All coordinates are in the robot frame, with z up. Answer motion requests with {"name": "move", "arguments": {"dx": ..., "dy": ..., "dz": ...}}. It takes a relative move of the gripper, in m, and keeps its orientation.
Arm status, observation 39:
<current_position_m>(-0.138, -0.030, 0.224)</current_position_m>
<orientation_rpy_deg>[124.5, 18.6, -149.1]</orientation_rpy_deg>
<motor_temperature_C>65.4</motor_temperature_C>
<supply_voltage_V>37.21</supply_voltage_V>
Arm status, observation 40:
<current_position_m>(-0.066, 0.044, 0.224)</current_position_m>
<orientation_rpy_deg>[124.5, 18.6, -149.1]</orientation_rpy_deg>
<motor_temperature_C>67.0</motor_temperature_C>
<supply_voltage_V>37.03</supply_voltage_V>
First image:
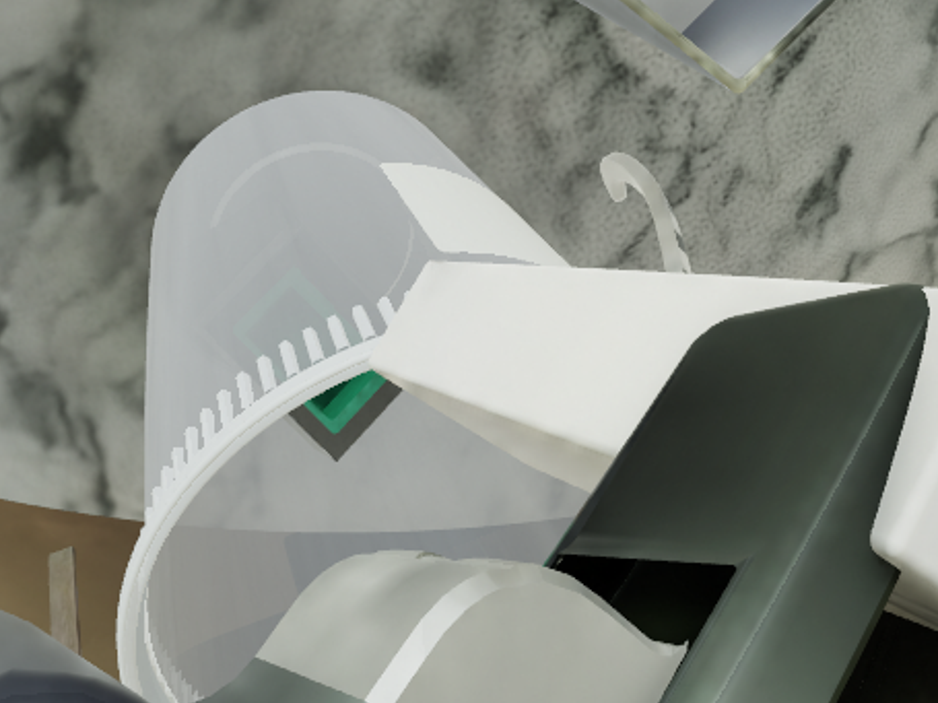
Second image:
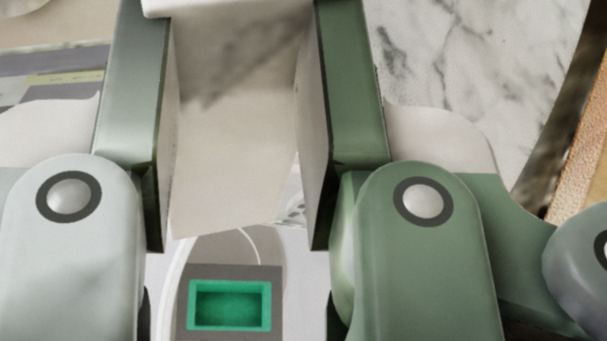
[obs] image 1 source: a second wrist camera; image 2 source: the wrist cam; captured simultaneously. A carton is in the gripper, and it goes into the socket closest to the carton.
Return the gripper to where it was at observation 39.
{"name": "move", "arguments": {"dx": -0.072, "dy": -0.074, "dz": 0.000}}

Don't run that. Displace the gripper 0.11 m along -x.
{"name": "move", "arguments": {"dx": -0.110, "dy": 0.000, "dz": 0.000}}
